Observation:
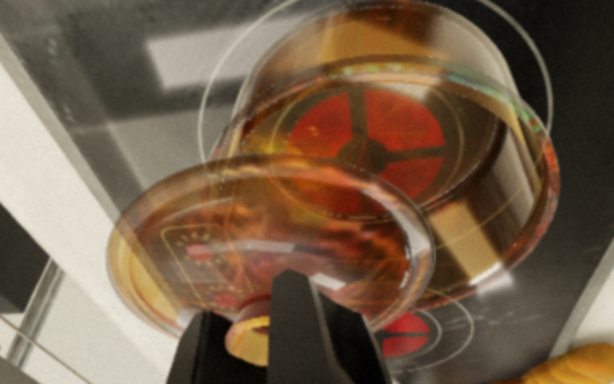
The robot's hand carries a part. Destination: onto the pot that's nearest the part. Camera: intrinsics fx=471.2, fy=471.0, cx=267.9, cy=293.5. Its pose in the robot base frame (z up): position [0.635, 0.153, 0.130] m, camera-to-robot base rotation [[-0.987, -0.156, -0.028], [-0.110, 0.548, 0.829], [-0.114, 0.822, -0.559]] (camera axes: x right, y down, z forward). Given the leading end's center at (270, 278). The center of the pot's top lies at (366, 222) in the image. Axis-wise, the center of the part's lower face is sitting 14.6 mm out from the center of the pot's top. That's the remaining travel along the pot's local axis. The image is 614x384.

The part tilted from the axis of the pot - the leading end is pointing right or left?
left
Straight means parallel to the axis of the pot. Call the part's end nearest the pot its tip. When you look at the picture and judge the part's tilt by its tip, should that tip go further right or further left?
The tip should go further right.
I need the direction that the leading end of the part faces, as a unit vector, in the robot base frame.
[0.13, 0.01, -0.99]
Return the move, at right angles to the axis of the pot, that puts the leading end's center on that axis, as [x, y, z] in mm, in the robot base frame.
[-22.8, -11.4, 0.0]
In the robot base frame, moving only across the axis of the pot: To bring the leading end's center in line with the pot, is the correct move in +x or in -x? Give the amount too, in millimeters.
-x, 22.8 mm
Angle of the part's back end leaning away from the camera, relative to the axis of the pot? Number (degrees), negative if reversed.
1
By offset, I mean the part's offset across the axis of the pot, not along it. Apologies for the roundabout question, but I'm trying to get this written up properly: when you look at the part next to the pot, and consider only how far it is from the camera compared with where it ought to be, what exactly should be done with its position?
Move it closer to the camera
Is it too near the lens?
No
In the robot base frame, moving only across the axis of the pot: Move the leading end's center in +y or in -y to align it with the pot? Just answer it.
-y
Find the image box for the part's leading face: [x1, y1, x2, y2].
[108, 152, 433, 350]
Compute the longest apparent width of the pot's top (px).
344 px
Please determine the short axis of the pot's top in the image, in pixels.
239 px
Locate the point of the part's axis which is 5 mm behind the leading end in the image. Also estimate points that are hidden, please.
(270, 294)
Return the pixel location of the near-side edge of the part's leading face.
(262, 151)
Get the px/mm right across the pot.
3.9
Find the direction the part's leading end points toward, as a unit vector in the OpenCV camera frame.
[-0.01, -0.83, 0.56]
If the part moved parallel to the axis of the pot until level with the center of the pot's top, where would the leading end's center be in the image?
(276, 236)
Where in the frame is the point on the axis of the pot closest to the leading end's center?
(367, 266)
